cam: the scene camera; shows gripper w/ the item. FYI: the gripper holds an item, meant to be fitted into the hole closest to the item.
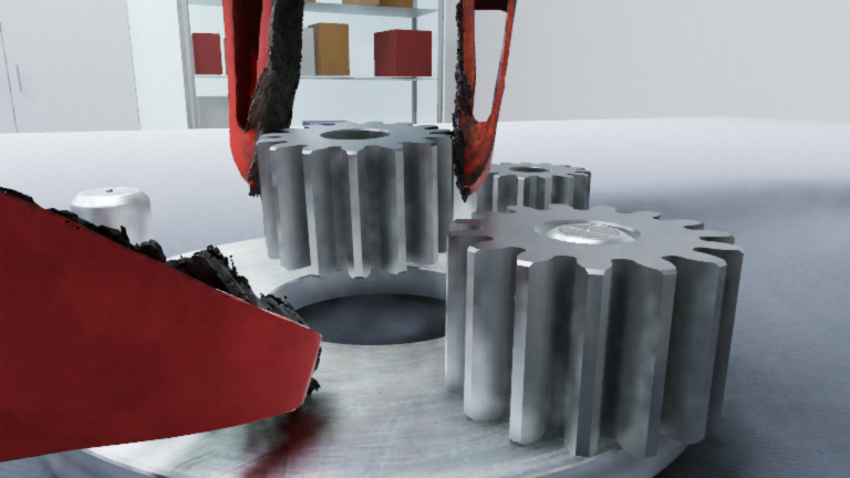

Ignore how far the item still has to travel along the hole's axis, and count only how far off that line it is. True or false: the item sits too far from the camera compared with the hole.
True
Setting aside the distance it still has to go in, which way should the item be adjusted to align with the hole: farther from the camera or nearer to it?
Nearer
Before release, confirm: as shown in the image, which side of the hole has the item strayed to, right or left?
Left
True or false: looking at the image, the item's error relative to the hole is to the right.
False
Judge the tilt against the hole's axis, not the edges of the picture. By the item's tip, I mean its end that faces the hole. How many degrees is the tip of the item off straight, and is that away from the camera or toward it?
4°, away from the camera
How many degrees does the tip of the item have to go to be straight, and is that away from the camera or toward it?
4°, toward the camera
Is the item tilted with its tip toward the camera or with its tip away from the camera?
It's tilted 4° with its tip away from the camera.
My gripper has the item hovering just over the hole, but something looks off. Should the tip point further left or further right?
Further left.
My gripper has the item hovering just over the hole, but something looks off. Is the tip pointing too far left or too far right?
Too far right.
